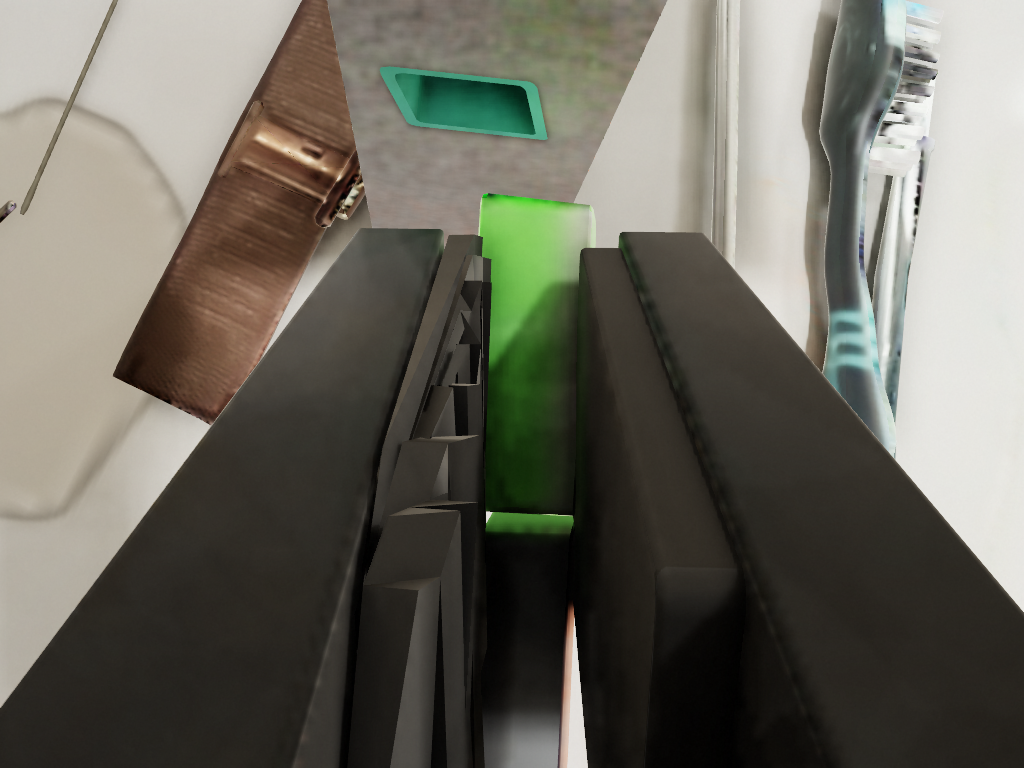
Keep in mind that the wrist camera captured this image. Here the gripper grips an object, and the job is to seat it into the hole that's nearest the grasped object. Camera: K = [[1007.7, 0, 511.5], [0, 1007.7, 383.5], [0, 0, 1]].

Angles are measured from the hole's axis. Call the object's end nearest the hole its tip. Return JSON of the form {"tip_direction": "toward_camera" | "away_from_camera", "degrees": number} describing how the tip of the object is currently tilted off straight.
{"tip_direction": "toward_camera", "degrees": 3.7}
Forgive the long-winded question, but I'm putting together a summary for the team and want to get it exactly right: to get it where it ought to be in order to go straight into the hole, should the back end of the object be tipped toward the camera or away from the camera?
Toward
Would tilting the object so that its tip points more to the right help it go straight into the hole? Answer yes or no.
yes
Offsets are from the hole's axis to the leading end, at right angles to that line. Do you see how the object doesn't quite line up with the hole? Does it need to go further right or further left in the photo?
It needs to go further left.
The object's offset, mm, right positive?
6.6 mm
